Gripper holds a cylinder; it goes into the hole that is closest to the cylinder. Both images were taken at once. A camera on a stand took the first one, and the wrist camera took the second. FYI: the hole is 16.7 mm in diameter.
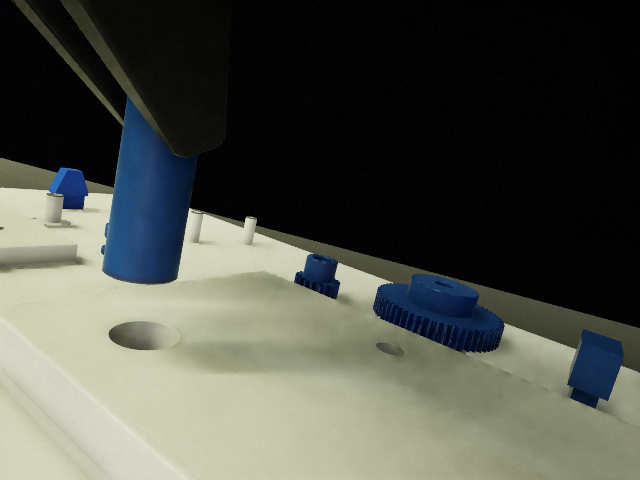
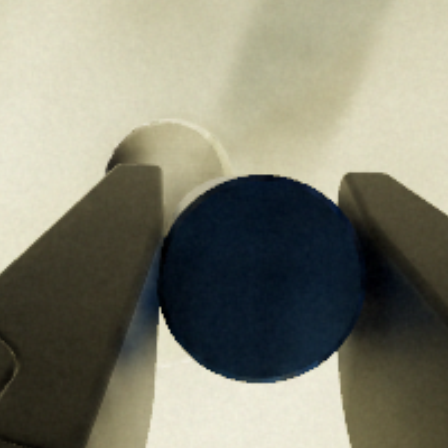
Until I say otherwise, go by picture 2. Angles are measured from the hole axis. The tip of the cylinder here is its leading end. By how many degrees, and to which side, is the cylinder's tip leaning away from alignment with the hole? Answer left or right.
3 degrees, right

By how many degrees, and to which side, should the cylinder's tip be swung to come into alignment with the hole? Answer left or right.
3 degrees, left

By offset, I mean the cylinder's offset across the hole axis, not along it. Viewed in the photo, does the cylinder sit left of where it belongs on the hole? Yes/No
No

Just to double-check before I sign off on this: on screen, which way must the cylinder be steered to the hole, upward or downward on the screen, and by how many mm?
Upward, 6 mm

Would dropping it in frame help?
No

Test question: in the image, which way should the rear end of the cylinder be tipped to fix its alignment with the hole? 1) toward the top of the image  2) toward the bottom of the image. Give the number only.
2

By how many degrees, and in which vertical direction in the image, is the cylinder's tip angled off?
2° down

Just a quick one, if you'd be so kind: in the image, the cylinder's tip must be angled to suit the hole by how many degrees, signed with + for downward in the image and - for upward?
-2°
